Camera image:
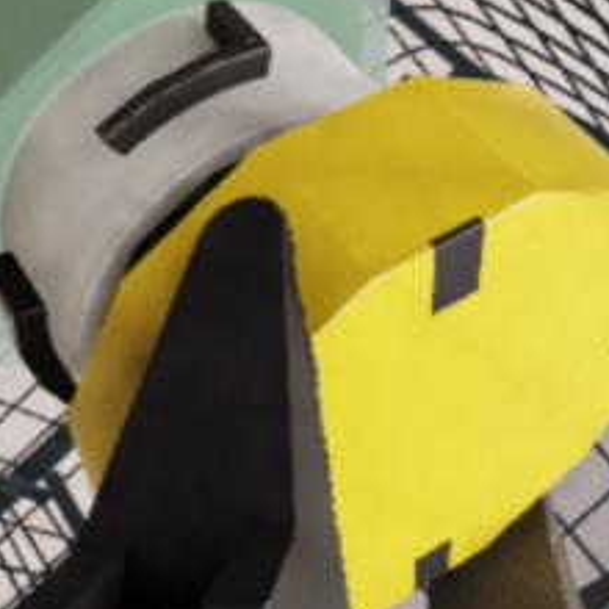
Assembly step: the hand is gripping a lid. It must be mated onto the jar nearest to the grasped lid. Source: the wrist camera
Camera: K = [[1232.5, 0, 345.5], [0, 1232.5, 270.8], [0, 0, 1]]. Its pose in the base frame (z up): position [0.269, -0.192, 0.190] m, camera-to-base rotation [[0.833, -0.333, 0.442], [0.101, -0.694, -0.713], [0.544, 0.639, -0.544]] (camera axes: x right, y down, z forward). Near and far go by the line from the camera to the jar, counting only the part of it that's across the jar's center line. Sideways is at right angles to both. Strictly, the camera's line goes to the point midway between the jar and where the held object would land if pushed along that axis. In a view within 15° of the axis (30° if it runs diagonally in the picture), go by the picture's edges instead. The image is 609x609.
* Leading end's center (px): (342, 321)
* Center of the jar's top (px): (269, 281)
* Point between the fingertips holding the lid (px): (394, 296)
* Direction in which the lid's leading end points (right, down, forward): [-0.55, -0.64, 0.54]
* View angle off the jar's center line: 55 degrees
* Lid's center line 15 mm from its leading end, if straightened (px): (424, 421)
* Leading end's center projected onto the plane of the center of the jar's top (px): (299, 270)

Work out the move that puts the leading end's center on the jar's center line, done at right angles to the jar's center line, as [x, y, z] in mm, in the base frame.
[-3.9, 0.1, 0.0]

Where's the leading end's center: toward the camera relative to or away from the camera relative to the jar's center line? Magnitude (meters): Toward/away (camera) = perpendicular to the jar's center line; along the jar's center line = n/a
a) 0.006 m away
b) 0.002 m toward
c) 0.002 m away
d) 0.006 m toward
c

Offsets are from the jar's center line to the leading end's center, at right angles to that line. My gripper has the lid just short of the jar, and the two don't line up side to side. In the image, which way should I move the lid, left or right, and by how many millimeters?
Left, 3 mm

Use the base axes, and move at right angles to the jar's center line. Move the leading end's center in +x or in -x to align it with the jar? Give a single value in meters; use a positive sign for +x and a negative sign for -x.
-0.004

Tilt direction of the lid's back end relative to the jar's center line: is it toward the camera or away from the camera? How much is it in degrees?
0 degrees

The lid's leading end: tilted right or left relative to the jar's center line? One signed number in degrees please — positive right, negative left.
0

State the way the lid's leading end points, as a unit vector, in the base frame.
[0.00, 0.00, -1.00]
